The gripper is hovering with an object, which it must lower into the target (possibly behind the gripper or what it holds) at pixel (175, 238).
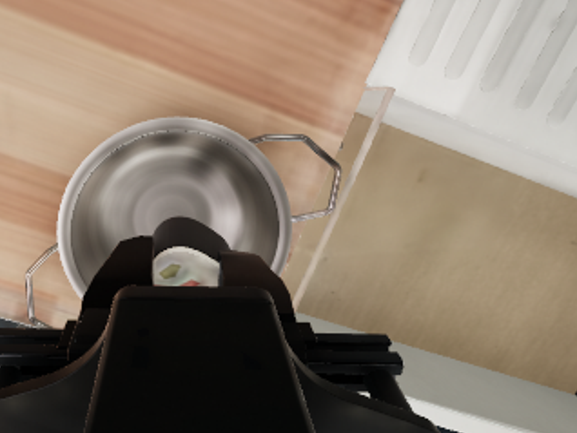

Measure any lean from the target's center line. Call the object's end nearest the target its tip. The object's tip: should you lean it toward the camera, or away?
away
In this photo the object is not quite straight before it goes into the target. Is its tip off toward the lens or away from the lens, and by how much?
Toward the lens, 12°
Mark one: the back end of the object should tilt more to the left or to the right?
right
